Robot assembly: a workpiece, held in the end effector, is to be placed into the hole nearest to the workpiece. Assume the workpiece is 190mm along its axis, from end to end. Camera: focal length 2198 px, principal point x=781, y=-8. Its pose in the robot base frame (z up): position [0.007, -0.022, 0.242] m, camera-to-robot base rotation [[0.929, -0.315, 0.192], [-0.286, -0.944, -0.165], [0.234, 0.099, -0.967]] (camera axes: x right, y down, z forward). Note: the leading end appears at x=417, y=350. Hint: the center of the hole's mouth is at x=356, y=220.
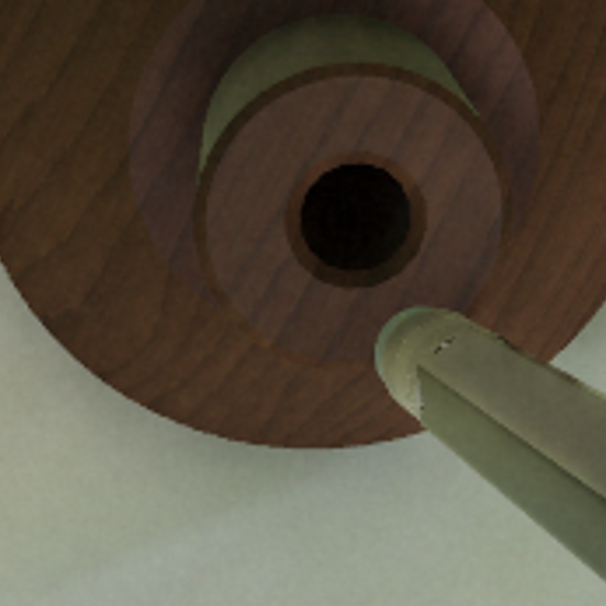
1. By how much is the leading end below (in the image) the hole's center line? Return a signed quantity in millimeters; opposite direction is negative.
5.6
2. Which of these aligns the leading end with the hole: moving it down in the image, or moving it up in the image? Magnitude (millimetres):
5.6 mm up
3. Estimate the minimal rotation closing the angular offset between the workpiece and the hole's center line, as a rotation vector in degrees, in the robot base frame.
[5, -8, 0]
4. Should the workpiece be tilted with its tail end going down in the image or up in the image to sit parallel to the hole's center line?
Down
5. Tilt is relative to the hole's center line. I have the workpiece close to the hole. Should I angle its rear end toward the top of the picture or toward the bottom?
Bottom
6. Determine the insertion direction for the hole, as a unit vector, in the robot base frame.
[0.00, 0.00, -1.00]
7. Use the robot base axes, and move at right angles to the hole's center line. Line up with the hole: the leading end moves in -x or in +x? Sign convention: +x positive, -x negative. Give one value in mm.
-1.5
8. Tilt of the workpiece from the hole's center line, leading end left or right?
Left
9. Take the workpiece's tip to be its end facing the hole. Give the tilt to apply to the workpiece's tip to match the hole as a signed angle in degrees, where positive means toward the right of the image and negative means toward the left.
+6.2°
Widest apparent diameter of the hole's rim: 128 px
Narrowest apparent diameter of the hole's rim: 121 px
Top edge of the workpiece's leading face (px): x=415, y=304
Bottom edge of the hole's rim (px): x=357, y=281
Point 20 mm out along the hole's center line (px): x=369, y=274
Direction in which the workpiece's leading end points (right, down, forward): [-0.33, 0.03, 0.94]
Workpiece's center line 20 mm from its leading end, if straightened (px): x=440, y=429
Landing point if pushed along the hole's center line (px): x=398, y=284
